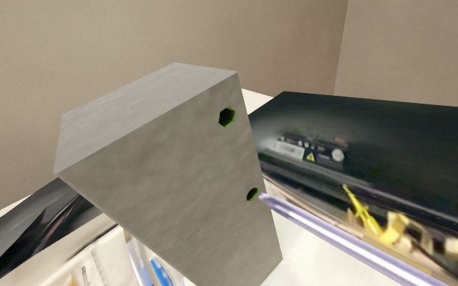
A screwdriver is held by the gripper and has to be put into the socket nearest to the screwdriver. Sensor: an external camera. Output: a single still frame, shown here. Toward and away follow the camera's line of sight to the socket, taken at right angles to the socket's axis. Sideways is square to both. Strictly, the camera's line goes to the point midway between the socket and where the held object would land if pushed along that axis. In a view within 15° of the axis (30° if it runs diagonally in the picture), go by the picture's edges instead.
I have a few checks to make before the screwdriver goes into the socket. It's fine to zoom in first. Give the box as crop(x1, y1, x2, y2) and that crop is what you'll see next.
crop(210, 150, 340, 280)
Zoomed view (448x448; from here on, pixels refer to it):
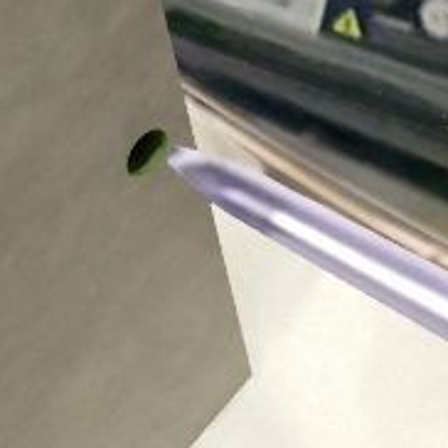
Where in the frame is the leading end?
(172, 154)
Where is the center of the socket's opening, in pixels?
(147, 152)
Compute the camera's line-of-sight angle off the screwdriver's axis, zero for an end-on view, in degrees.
72°
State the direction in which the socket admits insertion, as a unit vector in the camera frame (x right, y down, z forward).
[-0.59, -0.36, 0.72]
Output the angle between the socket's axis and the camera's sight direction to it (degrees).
59°
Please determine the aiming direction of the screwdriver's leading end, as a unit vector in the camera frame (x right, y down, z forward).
[-0.77, -0.32, 0.55]
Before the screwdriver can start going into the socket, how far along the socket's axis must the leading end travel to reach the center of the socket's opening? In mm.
5 mm
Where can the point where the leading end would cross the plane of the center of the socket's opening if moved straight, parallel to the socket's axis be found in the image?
(140, 128)
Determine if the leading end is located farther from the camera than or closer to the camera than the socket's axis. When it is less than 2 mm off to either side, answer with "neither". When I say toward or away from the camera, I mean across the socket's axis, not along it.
closer
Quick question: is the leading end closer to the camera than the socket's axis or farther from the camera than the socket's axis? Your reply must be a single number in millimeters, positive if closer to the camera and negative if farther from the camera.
4
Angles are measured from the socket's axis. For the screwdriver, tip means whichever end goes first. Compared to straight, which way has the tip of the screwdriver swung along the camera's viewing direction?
Toward the camera
